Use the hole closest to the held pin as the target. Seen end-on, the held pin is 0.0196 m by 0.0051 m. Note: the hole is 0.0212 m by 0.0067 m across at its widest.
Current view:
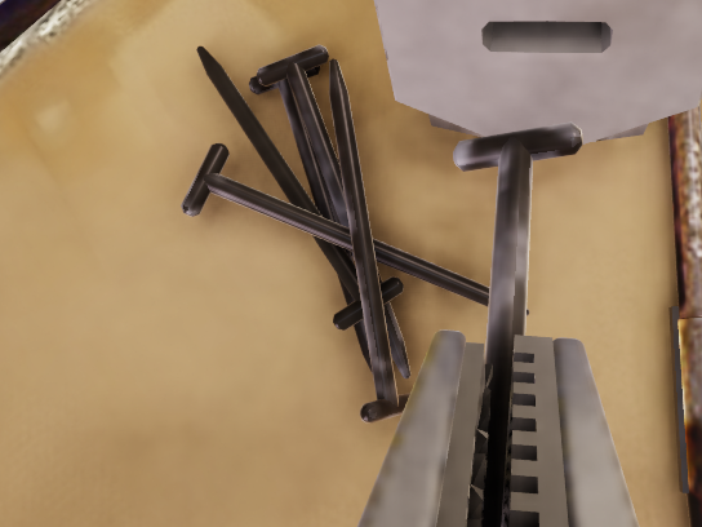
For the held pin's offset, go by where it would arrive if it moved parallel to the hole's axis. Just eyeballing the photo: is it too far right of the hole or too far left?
It's too far left.

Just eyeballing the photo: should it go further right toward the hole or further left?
It should go further right.

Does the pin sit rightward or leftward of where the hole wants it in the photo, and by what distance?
Leftward, 4 mm

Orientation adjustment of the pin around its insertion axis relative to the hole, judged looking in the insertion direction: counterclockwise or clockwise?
clockwise

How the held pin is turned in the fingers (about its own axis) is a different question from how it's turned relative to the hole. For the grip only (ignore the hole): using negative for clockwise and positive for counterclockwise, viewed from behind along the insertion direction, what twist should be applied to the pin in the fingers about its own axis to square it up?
-18.5°
